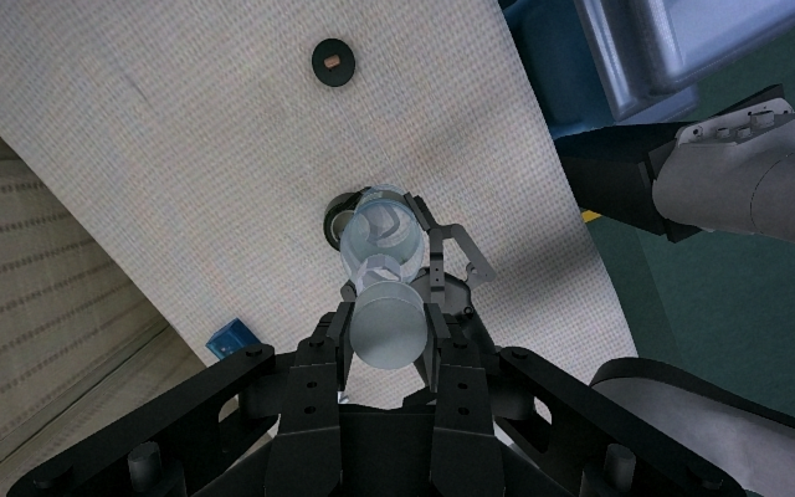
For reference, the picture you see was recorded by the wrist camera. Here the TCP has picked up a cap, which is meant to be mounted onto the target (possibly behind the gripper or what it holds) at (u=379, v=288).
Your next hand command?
Tilt the cap's tail end 7 degrees away from the camera, pivoting on its leading end. Move the cap 5.4 mm left. Then slide it straight on.

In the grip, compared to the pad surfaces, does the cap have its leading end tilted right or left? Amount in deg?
0 degrees
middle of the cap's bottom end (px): (388, 314)
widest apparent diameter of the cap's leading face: 73 px
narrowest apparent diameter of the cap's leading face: 69 px
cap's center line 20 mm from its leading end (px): (388, 333)
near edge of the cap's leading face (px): (390, 279)
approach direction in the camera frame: [-0.02, -0.31, 0.95]
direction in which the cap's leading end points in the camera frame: [-0.02, -0.19, 0.98]
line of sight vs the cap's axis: 22 degrees
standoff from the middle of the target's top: 28.2 mm
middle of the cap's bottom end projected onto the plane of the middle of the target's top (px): (389, 288)
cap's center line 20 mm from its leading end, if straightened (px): (388, 339)
